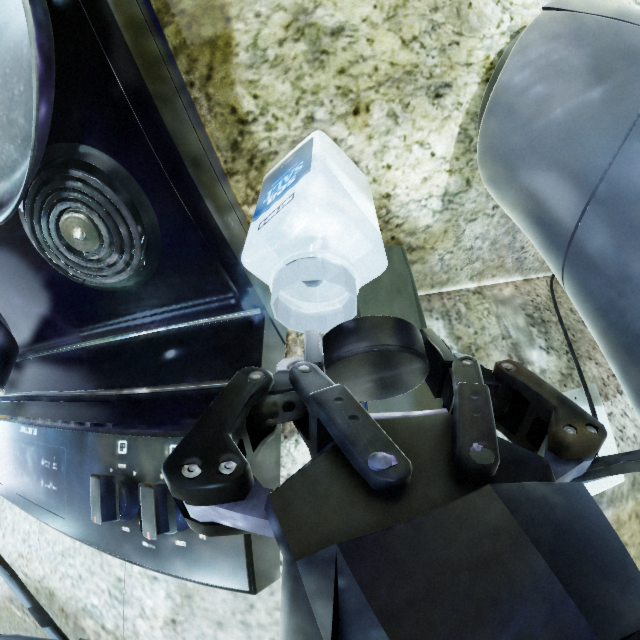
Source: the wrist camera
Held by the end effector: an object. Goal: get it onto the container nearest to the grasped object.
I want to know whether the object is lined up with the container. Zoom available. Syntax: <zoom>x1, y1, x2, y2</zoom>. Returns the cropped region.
<zoom>230, 170, 500, 440</zoom>
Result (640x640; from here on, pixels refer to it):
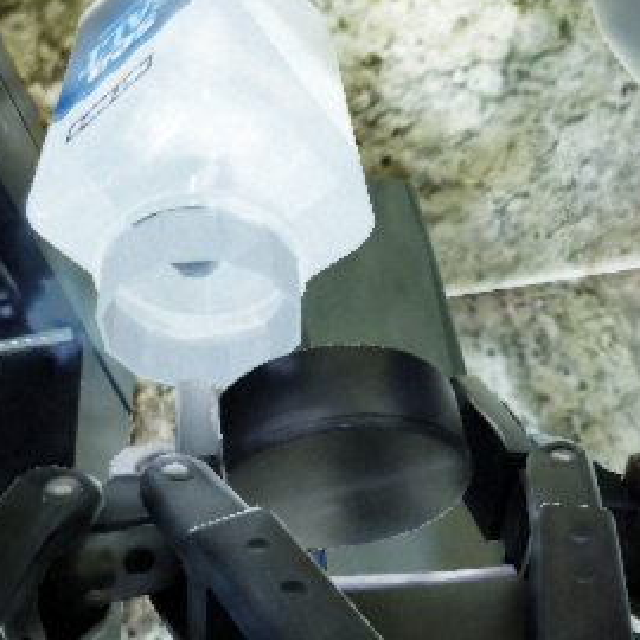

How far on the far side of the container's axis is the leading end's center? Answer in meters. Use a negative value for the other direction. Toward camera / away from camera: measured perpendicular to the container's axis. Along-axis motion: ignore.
+0.0038

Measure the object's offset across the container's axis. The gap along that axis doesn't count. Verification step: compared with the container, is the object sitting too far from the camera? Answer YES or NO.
YES

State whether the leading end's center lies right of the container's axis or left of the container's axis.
Right

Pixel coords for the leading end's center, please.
(334, 421)

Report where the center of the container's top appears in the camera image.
(200, 329)

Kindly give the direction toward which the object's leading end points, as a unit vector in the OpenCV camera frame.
[-0.01, -0.79, 0.61]

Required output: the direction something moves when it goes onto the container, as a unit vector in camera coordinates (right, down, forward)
[-0.01, -0.78, 0.62]

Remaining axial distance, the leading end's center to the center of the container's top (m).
0.0255 m

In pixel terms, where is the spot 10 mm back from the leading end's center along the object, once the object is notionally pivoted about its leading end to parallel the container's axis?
(338, 460)

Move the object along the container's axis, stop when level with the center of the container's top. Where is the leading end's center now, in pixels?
(323, 332)
